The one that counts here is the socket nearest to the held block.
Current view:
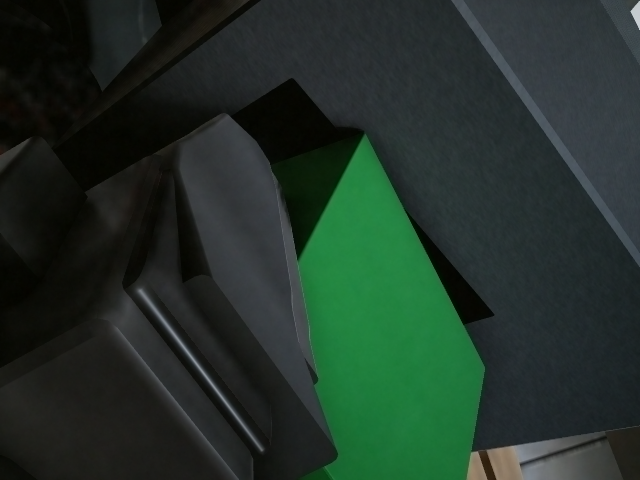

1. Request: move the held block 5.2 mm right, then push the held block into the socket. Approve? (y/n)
No. That move goes the wrong way. Tilt the held block's back end 8° to the far side, pivoting on its leading end. Turn it 10° counterclockwise, as seen from its back end. Move the held block 5.2 mm left. Then guide it straight in.

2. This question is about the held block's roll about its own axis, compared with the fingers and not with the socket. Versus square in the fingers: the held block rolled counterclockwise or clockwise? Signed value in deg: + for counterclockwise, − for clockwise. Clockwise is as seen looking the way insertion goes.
-2
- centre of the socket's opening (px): (312, 245)
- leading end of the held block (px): (339, 281)
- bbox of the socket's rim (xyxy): [135, 77, 495, 363]
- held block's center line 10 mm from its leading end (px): (318, 331)
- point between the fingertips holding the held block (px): (287, 370)
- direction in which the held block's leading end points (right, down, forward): [0.28, -0.57, 0.77]
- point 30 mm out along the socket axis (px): (228, 433)
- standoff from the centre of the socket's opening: 3.7 mm
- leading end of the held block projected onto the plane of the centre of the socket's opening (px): (347, 261)
